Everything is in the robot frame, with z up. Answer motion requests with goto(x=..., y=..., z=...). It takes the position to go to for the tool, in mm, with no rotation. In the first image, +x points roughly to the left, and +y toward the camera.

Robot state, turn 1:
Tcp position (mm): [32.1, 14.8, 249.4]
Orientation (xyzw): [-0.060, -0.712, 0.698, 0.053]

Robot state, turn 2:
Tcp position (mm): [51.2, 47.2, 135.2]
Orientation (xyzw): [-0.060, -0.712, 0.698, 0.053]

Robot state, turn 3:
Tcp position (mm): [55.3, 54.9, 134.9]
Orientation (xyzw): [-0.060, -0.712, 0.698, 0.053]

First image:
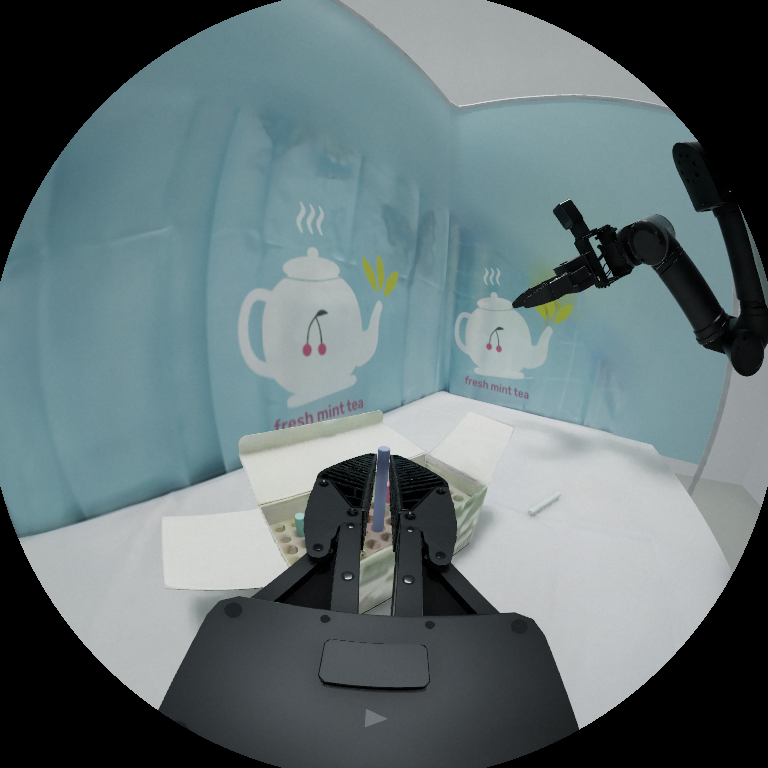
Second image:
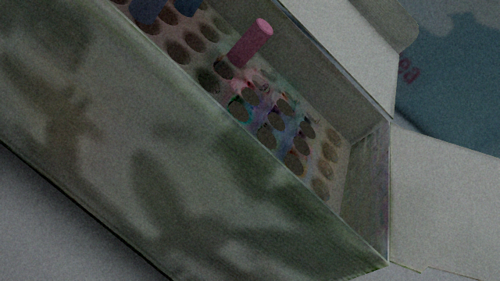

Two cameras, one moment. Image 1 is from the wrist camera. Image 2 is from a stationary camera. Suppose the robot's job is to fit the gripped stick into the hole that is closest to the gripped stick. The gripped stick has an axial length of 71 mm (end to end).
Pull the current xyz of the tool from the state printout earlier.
[55.3, 54.9, 134.9]
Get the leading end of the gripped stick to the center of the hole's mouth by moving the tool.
goto(x=53.1, y=52.6, z=132.9)
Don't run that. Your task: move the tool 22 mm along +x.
goto(x=77.3, y=54.9, z=134.9)
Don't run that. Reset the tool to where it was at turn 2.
goto(x=51.2, y=47.2, z=135.2)
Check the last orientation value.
[-0.060, -0.712, 0.698, 0.053]
